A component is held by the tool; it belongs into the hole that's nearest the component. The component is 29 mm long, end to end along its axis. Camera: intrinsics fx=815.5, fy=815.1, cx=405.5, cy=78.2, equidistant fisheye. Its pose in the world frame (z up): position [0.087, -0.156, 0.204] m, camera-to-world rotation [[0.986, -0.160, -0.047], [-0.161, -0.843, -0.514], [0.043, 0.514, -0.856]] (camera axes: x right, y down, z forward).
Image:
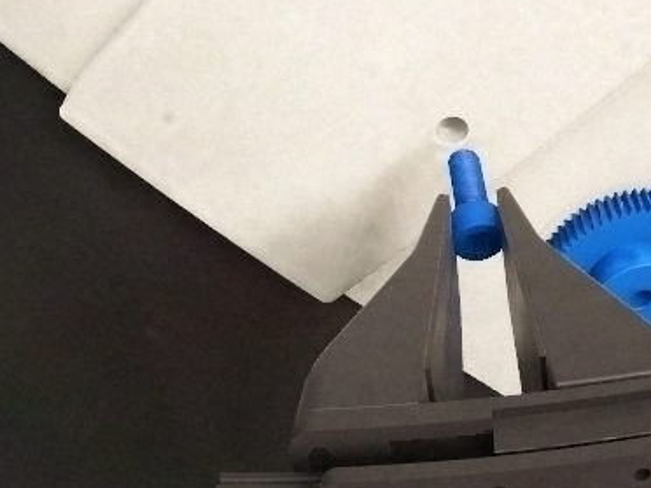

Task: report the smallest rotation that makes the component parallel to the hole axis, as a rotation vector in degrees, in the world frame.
[-5, -1, 0]

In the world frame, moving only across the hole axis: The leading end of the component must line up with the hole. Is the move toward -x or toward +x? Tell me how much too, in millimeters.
1.8 mm -x

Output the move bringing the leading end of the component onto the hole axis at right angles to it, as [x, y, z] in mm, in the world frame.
[-1.8, -3.3, 0.0]

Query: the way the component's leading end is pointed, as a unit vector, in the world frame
[-0.01, 0.09, -1.00]

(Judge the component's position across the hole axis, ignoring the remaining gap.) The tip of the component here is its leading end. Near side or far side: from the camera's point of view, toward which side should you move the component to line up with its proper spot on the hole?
Far side

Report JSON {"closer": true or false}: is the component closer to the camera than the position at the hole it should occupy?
{"closer": true}

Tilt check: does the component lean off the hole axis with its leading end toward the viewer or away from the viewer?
Toward
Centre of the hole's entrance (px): (452, 130)
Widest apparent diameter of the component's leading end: 32 px
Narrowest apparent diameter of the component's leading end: 23 px
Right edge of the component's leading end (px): (479, 157)
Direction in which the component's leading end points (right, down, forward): [-0.07, -0.59, 0.81]
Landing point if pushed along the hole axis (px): (456, 119)
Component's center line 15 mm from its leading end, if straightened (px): (470, 198)
